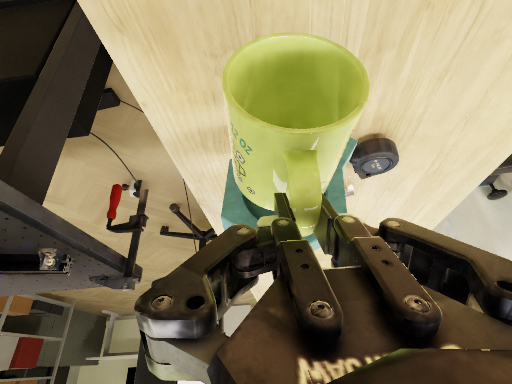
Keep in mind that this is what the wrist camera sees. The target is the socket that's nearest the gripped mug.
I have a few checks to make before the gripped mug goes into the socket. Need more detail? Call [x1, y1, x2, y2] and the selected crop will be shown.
[150, 0, 460, 310]
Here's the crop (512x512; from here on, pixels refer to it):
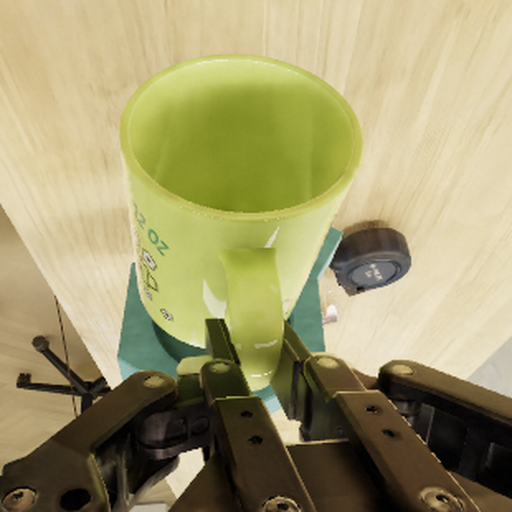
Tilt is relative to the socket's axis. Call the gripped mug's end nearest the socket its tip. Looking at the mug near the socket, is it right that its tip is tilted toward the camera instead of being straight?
No
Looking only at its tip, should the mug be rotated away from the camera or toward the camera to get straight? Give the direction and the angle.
Toward the camera, 2°
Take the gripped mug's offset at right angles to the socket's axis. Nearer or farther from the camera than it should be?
nearer
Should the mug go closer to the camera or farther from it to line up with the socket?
Farther
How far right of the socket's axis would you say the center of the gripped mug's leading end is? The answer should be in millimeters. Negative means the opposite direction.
-5.6
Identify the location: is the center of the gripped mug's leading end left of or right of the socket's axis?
left
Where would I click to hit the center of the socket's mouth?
(222, 312)
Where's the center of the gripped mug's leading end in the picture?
(217, 278)
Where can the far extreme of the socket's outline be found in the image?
(229, 257)
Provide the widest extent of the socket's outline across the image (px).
143
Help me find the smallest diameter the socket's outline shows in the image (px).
120
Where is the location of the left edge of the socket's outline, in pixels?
(152, 303)
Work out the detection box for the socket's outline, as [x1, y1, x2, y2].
[151, 257, 293, 378]
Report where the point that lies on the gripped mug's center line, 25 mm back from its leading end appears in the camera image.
(221, 249)
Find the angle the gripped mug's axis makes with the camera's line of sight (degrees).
34
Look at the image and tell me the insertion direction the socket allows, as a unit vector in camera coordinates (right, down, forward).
[0.01, 0.52, 0.85]
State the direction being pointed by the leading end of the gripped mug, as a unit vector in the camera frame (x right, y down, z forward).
[-0.01, 0.49, 0.87]
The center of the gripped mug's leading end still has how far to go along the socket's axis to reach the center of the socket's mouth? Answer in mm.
47.8 mm
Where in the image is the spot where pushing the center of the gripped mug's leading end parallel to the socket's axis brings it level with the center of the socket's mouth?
(211, 324)
